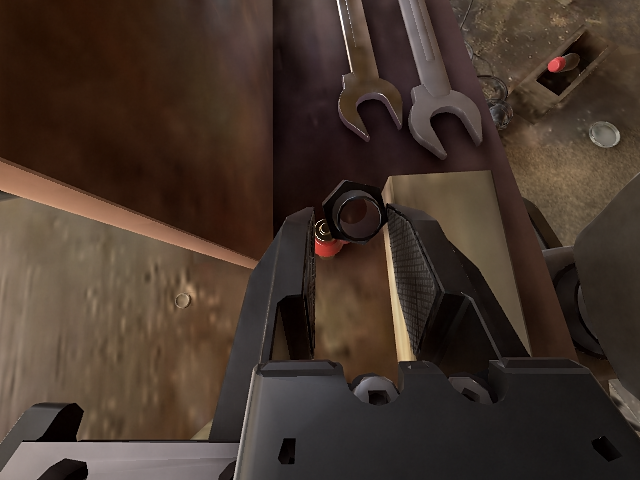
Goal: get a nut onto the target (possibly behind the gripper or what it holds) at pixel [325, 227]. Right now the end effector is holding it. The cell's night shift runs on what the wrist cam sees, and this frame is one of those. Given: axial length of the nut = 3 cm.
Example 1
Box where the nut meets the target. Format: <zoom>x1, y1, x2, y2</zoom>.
<zoom>270, 130, 410, 270</zoom>
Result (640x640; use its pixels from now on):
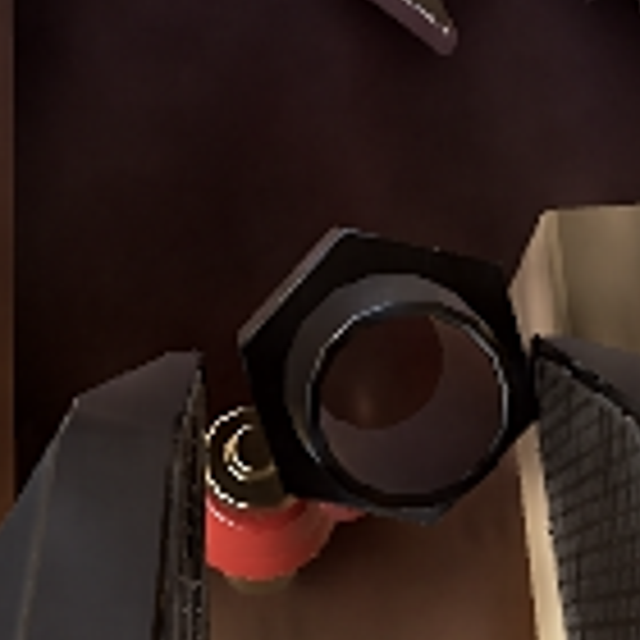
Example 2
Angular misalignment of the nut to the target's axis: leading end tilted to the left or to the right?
left
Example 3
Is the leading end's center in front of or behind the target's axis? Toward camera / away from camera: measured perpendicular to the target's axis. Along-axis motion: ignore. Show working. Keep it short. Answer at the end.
Leading end at (373, 359), target at (254, 446)
Gap along the axis ≈ 9.9 mm
Pushed straight on, it lands at (365, 394)
Its miss has a component of 61.8 px away from the viewer
Scale that way ≈ 9.69 px/mm
Offset = 61.8 / 9.69 = 6.4 mm
Answer: behind
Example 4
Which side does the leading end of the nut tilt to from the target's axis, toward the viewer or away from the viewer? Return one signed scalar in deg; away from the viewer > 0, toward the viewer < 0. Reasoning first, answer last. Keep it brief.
Leading end at (373, 359)
30 mm back along its center line: (411, 407)
If it were straight, that would be at (406, 207)
The difference has a component of 181.2 px toward the viewer
At about 13.54 px/mm, that's 181.2 / 13.54 = 13.4 mm
Its top leans asin(13.4 / 30) = 27° that way, so its leading end points away from the viewer
Answer: 27
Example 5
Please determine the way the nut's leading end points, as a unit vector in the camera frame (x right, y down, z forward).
[0.02, -0.22, 0.98]
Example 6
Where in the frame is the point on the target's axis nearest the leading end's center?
(252, 415)
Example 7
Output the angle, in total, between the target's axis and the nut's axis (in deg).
27°
